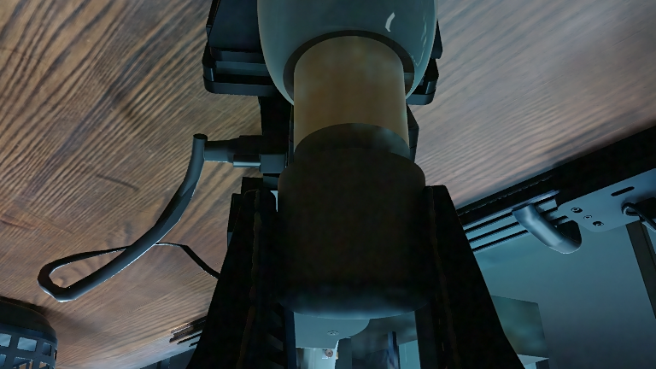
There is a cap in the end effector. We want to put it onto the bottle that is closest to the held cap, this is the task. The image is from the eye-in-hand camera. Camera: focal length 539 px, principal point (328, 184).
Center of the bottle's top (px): (351, 161)
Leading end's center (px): (351, 184)
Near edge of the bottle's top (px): (350, 126)
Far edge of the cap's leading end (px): (352, 213)
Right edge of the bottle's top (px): (410, 159)
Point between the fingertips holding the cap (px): (351, 200)
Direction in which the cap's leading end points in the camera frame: [0.00, -0.90, 0.44]
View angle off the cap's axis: 64 degrees
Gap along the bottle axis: 5.8 mm
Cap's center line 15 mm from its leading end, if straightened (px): (353, 247)
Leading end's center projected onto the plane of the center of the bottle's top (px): (350, 162)

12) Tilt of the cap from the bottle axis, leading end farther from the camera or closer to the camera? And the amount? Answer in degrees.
4 degrees closer

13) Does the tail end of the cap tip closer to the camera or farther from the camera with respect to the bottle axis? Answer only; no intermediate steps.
Farther

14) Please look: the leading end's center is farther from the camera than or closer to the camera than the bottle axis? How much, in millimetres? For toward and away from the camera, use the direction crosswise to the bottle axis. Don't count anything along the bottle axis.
0.3 mm farther
